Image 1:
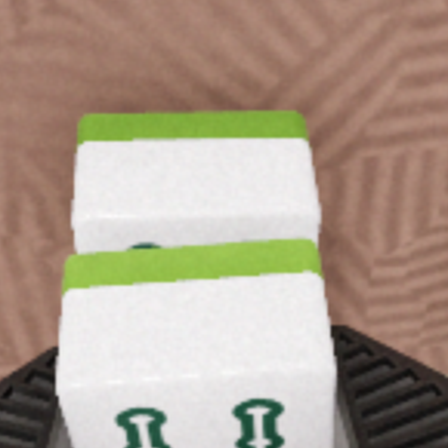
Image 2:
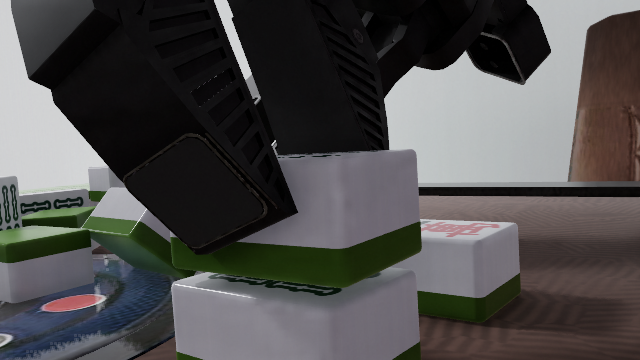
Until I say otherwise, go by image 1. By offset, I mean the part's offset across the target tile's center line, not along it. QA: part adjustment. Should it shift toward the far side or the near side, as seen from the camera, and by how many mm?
Near side, 2 mm
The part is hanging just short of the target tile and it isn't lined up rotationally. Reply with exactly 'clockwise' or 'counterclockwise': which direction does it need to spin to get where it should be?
clockwise
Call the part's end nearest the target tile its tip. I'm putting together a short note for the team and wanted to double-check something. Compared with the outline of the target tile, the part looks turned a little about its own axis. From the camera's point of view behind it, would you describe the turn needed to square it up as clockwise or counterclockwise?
Clockwise
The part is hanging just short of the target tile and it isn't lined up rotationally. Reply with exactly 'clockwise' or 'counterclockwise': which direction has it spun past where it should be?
counterclockwise
